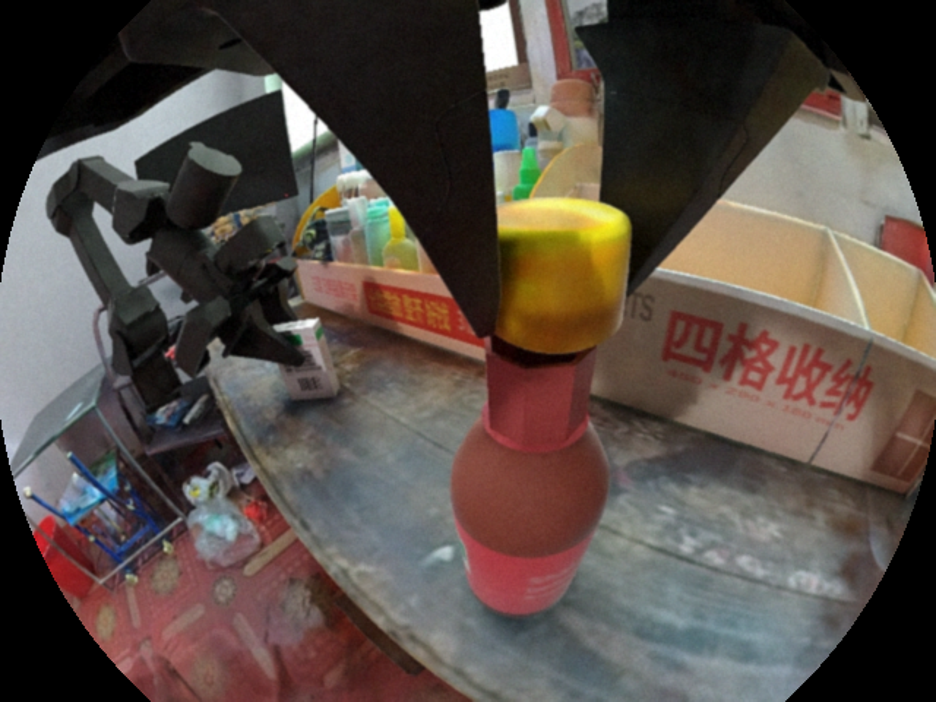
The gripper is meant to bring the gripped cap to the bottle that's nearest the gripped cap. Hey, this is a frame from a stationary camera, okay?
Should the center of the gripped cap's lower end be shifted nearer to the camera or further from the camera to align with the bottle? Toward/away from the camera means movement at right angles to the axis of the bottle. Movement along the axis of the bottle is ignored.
Nearer
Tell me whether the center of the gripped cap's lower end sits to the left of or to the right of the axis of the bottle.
Right
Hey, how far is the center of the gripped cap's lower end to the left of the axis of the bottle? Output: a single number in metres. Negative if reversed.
-0.0034
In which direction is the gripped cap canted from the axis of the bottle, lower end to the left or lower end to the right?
Right
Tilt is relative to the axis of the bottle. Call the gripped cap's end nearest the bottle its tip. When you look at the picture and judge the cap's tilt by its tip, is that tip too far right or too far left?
The tip is too far right.
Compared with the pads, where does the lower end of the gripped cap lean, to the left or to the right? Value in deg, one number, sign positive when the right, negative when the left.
0
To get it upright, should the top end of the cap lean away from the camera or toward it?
away
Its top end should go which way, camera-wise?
Away from the camera.
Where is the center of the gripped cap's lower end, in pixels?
(553, 316)
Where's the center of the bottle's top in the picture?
(538, 338)
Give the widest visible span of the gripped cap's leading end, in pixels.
131
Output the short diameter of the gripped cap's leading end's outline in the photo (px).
71
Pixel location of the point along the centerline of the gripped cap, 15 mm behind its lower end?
(553, 259)
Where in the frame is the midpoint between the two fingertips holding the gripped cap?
(548, 309)
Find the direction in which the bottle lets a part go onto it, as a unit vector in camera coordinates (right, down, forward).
[0.07, 0.87, 0.48]
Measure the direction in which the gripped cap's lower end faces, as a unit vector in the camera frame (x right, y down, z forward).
[0.14, 0.79, 0.60]
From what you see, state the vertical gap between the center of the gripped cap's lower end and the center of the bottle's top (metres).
0.0049
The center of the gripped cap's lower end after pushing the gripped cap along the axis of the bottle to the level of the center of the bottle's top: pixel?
(552, 333)
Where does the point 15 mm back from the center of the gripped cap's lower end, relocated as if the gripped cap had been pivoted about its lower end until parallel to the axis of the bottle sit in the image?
(554, 256)
